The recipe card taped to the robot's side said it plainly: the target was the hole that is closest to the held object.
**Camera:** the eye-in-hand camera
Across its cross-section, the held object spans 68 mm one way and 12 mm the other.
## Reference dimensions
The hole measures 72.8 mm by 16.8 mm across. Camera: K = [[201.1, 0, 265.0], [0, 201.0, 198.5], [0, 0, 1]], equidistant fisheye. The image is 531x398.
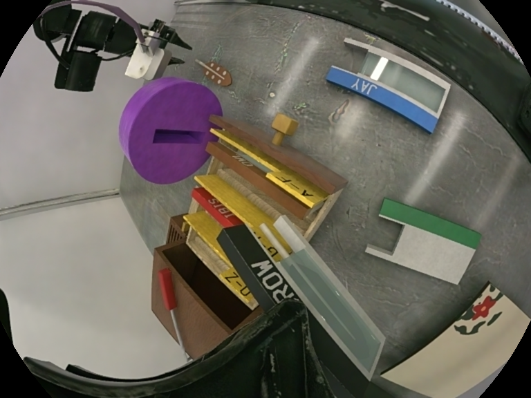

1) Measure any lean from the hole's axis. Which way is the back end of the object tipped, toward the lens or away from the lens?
Toward the lens
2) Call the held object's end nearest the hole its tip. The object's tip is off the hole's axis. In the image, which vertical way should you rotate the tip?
Down
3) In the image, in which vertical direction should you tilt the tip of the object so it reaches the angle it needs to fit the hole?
Down
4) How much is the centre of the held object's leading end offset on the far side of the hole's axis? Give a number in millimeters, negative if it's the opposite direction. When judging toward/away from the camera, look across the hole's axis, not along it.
-11.2
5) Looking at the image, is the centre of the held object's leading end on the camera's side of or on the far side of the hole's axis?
Camera's side
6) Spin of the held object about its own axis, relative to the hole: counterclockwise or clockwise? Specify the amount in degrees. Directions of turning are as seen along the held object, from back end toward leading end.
0°
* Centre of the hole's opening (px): (180, 136)
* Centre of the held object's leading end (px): (255, 225)
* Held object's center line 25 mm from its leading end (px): (274, 251)
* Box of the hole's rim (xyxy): [152, 128, 205, 143]
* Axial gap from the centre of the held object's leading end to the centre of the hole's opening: 144.4 mm
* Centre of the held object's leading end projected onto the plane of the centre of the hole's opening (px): (163, 146)
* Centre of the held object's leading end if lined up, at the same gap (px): (275, 206)
